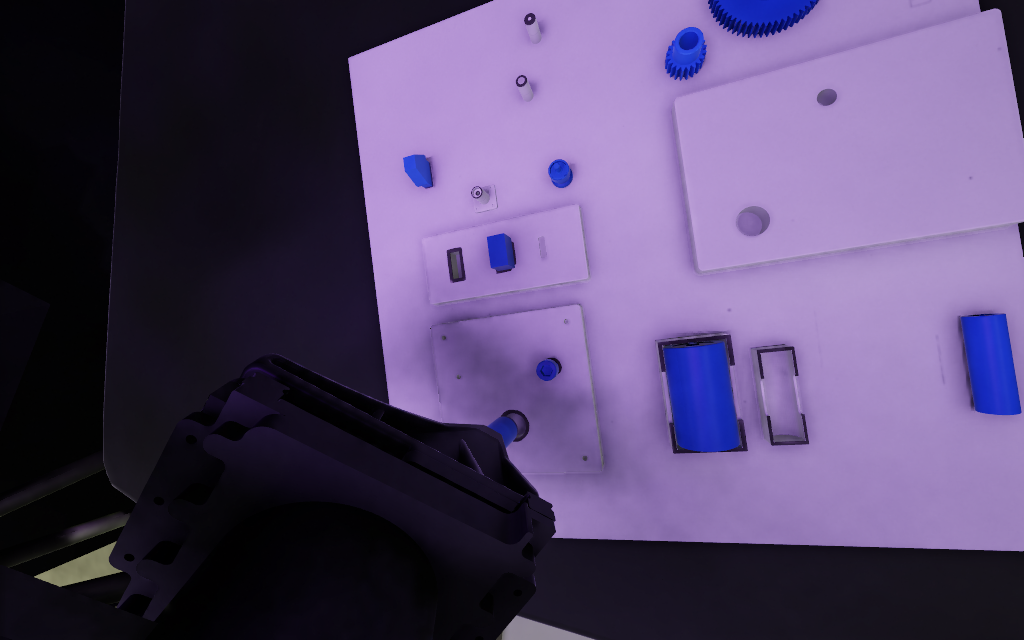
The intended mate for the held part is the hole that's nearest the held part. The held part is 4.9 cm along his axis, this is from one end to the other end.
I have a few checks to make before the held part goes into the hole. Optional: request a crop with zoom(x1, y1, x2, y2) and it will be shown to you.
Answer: zoom(480, 360, 580, 460)
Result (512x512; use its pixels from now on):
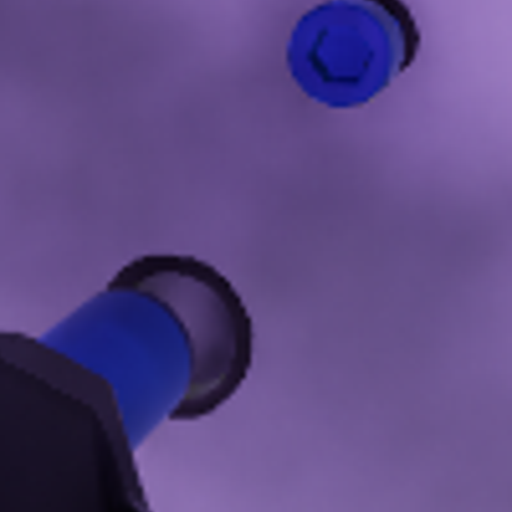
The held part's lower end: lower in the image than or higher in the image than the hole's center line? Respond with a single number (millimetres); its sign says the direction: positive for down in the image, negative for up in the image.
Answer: -7
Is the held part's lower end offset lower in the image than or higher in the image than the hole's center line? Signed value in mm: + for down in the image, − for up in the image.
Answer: -7
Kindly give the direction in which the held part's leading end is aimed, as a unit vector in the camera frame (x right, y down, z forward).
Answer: [0.31, -0.02, 0.95]
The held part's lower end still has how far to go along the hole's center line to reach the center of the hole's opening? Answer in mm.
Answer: 33 mm
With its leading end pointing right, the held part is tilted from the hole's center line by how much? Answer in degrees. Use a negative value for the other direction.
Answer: 1
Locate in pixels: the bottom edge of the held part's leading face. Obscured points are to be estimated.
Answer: (130, 422)
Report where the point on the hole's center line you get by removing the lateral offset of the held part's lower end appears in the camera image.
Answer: (95, 410)
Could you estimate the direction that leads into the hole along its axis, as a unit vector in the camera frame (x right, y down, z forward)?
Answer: [0.29, -0.01, 0.96]
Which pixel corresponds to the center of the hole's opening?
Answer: (174, 336)
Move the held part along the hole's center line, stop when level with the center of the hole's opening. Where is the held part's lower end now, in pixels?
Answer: (205, 286)
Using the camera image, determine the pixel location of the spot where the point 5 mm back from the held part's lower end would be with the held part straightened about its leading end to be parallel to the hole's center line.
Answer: (116, 366)
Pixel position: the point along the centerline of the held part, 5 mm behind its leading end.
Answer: (116, 366)
